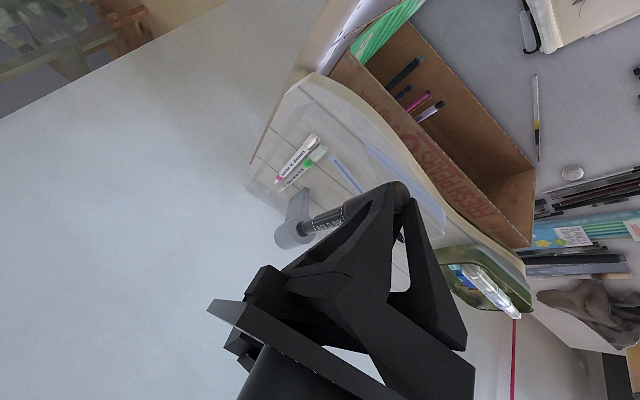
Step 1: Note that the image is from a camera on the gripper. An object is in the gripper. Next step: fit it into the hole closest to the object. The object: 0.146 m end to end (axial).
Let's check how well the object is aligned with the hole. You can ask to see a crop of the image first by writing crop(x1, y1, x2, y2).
crop(260, 170, 360, 270)
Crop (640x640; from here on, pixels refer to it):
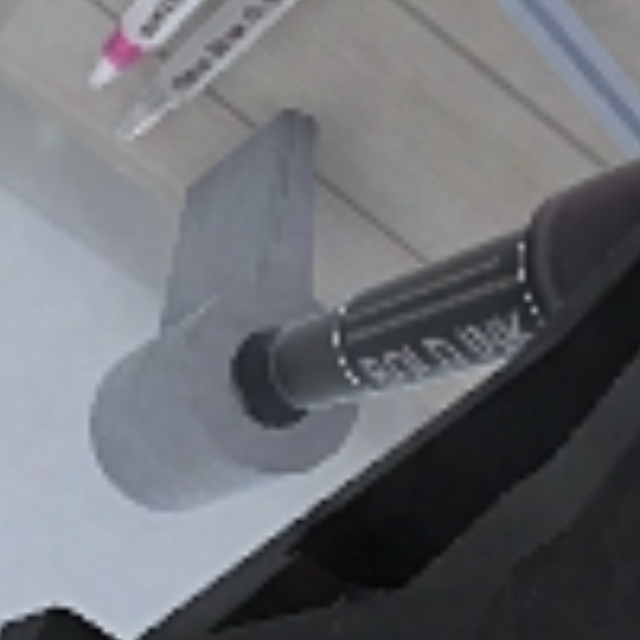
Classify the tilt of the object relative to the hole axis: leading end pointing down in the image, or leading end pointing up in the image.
Up
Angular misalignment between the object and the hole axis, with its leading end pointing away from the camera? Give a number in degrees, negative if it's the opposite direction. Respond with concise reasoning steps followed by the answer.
Leading end at (299, 366)
50 mm back along its center line: (430, 320)
If it were straight, that would be at (443, 298)
The difference has a component of 20.3 px toward the camera
At about 5.7 px/mm, that's 20.3 / 5.7 = 3.6 mm
Its back end leans asin(3.6 / 50) = 4° that way, so its leading end points away from the camera
Answer: 4
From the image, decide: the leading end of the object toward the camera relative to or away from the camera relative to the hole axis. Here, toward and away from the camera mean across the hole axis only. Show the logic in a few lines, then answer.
Leading end at (299, 366), hole at (275, 377)
Gap along the axis ≈ 16.2 mm
Pushed straight in, it lands at (261, 384)
Its miss has a component of 15.5 px toward the camera
Scale that way ≈ 4.91 px/mm
Offset = 15.5 / 4.91 = 3.2 mm
Answer: Toward
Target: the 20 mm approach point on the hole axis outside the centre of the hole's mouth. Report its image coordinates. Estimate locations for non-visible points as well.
(323, 355)
